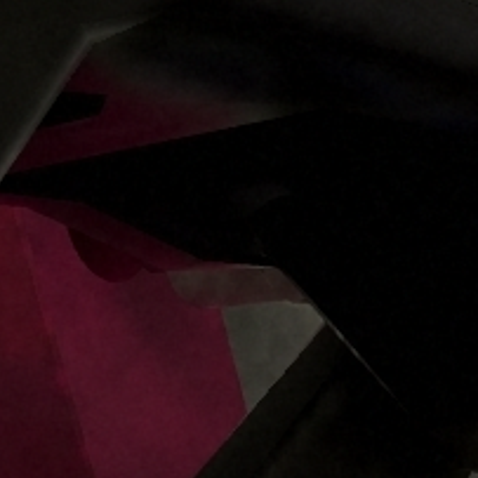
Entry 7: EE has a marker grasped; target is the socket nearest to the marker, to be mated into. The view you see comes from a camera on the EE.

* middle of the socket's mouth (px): (109, 211)
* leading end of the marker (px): (142, 258)
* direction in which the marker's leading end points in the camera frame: [-0.80, 0.10, 0.60]
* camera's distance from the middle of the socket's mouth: 14.2 cm
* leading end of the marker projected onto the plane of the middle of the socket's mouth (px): (124, 261)
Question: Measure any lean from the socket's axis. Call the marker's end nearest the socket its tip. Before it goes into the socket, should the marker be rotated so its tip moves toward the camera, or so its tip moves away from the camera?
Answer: It should be rotated so its tip moves toward the camera.
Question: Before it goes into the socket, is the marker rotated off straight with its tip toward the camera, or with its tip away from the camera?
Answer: It's rotated with its tip away from the camera.
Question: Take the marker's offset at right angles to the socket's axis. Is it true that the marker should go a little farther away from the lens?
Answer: No
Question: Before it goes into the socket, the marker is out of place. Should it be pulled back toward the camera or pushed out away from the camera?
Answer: Pulled back
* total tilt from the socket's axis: 6 degrees
